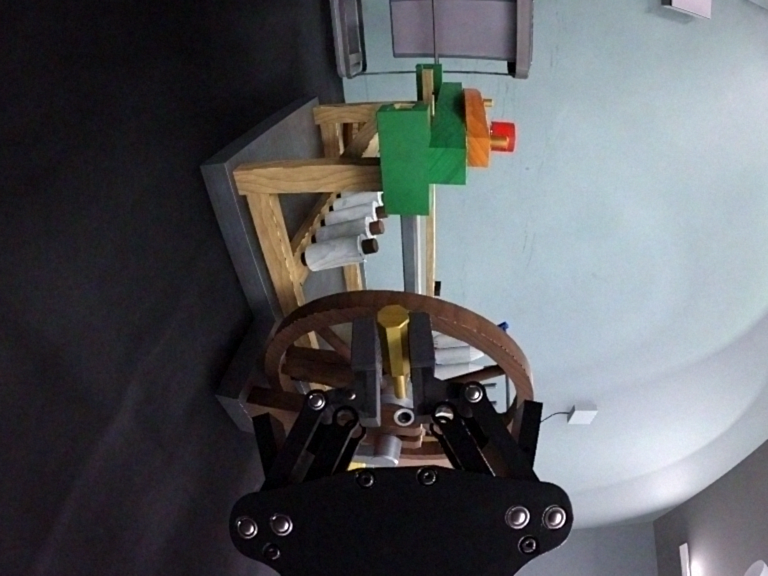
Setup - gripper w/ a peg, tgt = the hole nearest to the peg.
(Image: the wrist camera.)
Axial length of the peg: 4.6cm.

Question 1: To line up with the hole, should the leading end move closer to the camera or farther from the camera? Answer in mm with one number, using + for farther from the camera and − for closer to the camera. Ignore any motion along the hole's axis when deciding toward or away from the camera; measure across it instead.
2
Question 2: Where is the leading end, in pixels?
[400, 395]
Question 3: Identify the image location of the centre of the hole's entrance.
[404, 417]
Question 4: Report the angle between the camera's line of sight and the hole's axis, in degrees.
30 deg
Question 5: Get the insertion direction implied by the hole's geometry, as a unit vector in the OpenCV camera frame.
[0.10, 0.76, 0.64]
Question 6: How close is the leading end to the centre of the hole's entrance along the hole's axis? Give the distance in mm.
22 mm
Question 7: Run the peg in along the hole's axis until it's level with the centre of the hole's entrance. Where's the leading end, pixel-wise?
[404, 421]
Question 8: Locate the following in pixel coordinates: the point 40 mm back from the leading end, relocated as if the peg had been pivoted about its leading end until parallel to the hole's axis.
[392, 327]
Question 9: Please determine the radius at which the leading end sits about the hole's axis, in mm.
2 mm
